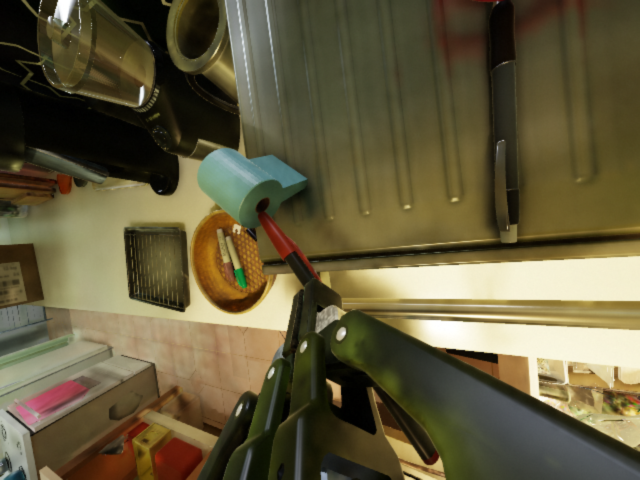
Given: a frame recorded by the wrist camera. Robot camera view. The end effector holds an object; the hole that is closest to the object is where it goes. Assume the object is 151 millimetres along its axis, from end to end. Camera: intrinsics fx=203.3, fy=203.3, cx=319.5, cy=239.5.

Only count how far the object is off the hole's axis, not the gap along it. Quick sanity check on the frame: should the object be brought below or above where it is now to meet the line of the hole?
Above
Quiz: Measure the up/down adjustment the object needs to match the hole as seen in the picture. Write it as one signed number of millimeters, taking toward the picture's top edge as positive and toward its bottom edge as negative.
+5.4 mm
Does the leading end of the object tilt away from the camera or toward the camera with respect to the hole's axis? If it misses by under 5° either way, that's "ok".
ok
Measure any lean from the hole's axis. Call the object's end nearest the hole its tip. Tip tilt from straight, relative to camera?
3.2° away from the camera.
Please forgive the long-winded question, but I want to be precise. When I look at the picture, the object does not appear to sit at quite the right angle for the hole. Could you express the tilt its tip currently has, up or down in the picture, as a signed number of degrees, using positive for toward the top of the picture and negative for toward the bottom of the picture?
+13.4°
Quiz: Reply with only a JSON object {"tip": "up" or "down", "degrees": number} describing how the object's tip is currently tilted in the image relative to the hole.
{"tip": "up", "degrees": 13.4}
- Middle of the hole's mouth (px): (262, 205)
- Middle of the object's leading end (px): (261, 214)
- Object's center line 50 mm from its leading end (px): (302, 273)
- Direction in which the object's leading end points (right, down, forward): [-0.59, -0.74, 0.33]
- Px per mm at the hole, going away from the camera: 0.9
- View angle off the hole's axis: 56.3°
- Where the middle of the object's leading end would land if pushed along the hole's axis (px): (258, 212)
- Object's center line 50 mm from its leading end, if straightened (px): (317, 259)
